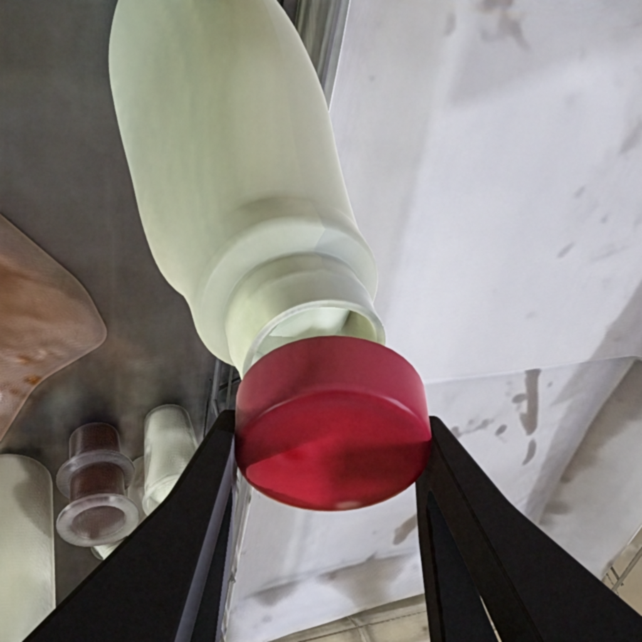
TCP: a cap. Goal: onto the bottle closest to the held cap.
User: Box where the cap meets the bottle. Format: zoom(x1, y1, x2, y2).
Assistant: zoom(160, 240, 450, 530)
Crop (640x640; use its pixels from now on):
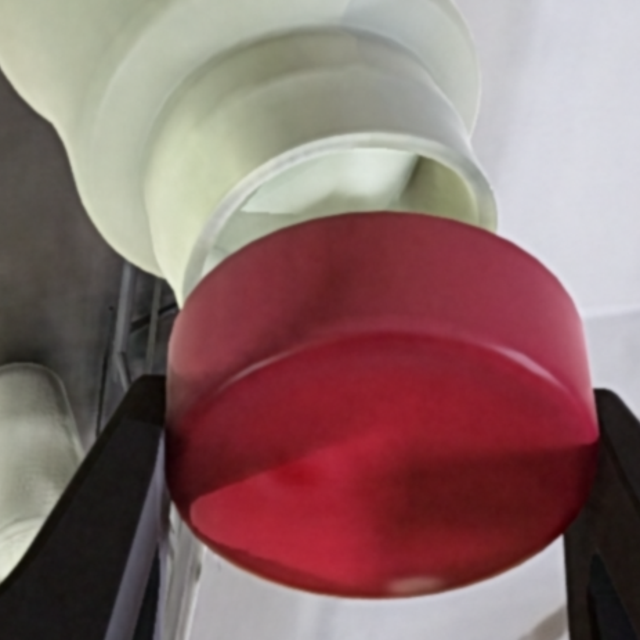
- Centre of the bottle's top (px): x=343, y=266
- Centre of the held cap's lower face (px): x=377, y=361
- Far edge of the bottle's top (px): x=387, y=366
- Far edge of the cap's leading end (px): x=428, y=484
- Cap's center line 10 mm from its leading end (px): x=380, y=447
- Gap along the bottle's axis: 13.5 mm
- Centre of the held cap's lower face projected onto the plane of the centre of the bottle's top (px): x=335, y=266
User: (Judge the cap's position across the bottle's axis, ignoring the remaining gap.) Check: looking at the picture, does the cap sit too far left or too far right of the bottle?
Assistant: Too far left
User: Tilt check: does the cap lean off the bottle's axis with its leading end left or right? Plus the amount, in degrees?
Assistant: Right, 16.1°
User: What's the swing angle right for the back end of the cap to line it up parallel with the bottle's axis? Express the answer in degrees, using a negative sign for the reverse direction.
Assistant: 16.1
